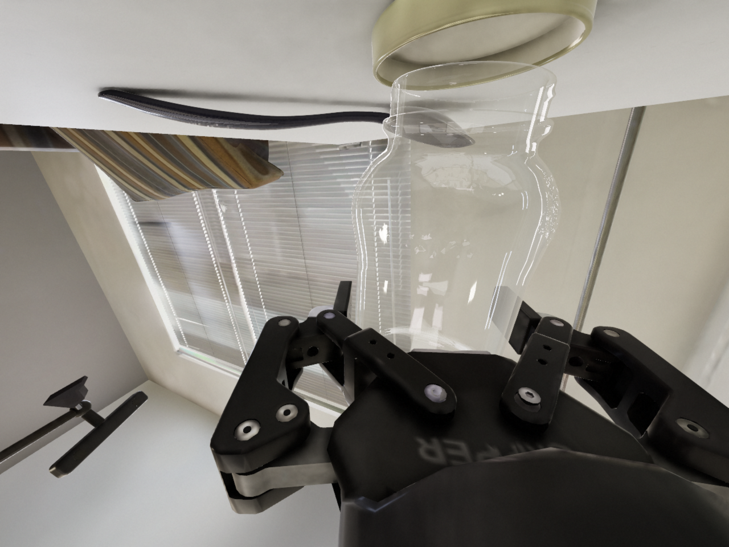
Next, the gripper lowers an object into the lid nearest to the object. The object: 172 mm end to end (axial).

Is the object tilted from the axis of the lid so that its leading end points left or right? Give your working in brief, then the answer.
Leading end at (467, 85)
50 mm back along its center line: (445, 214)
If it were straight, that would be at (459, 214)
The difference has a component of 13.3 px left
At about 2.27 px/mm, that's 13.3 / 2.27 = 5.9 mm
Its rear end leans asin(5.9 / 50) = 7° that way, so its leading end points right
Answer: right
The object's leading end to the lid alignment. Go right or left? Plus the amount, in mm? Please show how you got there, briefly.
Leading end at (467, 85), lid at (467, 63)
Gap along the axis ≈ 4.1 mm
Pushed straight in, it lands at (468, 72)
Its miss has a component of 1.4 px right
Scale that way ≈ 3.0 px/mm
Offset = 1.4 / 3.0 = 0.5 mm
Answer: left, 0.5 mm
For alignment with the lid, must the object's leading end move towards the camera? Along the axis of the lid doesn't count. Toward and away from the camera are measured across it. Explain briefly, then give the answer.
Leading end at (467, 85), lid at (467, 63)
Gap along the axis ≈ 4.1 mm
Pushed straight in, it lands at (468, 72)
Its miss has a component of 9.2 px away from the camera
Scale that way ≈ 0.83 px/mm
Offset = 9.2 / 0.83 = 11.1 mm
Answer: yes
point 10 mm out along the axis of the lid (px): (465, 97)
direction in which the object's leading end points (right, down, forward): [0.04, -0.91, -0.41]
